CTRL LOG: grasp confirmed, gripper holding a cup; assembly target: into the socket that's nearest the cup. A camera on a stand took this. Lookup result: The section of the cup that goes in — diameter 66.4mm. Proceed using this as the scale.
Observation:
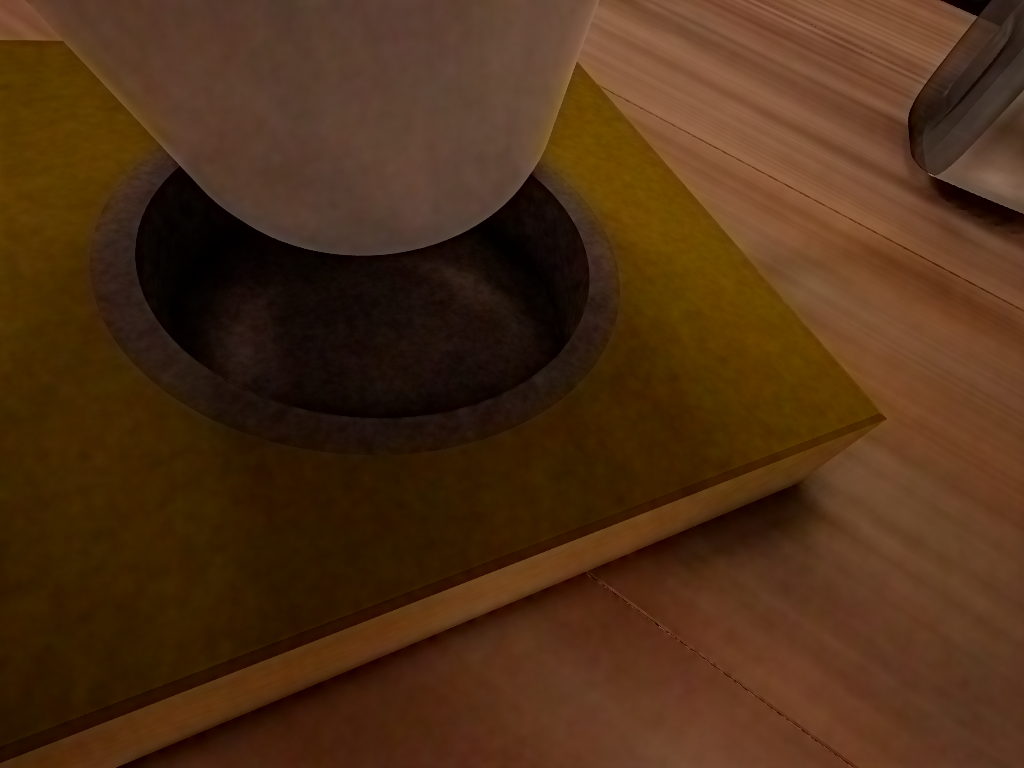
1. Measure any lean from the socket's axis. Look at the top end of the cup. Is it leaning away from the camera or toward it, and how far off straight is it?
Toward the camera, 14.4 degrees

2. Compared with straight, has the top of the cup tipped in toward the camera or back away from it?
It has tipped 14.4 degrees in toward the camera.

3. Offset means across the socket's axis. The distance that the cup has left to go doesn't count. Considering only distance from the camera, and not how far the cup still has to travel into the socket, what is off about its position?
It is too far from the camera

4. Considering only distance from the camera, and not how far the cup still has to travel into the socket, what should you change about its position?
Move it closer to the camera

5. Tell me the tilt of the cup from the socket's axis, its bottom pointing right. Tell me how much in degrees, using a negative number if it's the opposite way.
9.3

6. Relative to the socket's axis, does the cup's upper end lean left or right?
left

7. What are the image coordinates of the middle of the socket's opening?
[383, 235]

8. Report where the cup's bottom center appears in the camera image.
[371, 104]

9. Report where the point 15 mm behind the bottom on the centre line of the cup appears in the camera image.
[353, 20]

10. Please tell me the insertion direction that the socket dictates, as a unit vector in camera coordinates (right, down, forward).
[-0.20, 0.57, 0.80]

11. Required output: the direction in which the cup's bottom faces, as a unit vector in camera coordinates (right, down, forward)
[-0.07, 0.35, 0.94]

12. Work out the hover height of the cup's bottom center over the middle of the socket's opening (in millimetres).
10 mm

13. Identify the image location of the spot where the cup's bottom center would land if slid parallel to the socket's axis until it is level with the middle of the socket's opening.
[370, 157]

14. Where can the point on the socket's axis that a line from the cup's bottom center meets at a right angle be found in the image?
[384, 182]
